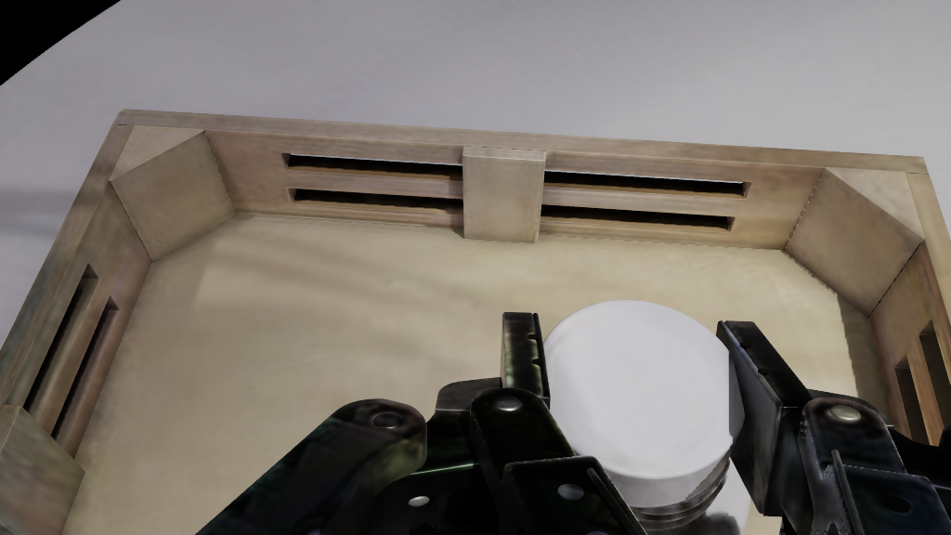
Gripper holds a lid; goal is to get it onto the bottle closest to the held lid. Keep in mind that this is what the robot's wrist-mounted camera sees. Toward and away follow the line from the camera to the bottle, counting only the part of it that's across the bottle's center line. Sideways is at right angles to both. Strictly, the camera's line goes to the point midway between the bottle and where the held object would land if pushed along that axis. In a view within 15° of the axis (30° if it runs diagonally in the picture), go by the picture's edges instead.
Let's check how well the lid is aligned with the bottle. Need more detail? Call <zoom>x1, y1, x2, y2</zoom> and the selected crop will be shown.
<zoom>350, 145, 740, 535</zoom>
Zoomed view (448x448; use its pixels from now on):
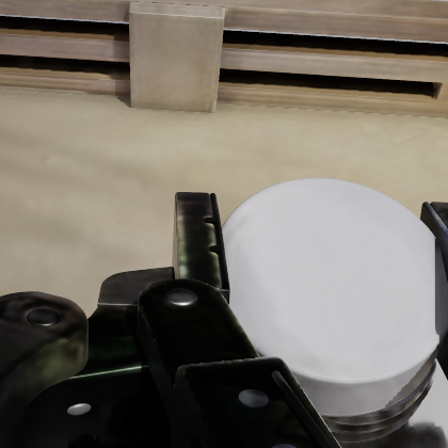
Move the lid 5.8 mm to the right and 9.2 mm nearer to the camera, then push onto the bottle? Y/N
No. That move goes the wrong way. Swing the lid's top 5° nearer to the camera, pivoting on its bottom. Shift the lid 5.8 mm to the right and 9.2 mm further from the camera. Then push it straight on.
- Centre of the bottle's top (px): x=349, y=327
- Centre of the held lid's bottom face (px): x=321, y=307
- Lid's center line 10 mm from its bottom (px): x=331, y=275
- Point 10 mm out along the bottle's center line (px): x=359, y=303
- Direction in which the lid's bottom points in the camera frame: [-0.02, 0.66, 0.75]
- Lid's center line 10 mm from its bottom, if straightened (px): x=330, y=279
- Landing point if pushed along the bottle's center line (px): x=305, y=356
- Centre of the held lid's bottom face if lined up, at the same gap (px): x=370, y=276
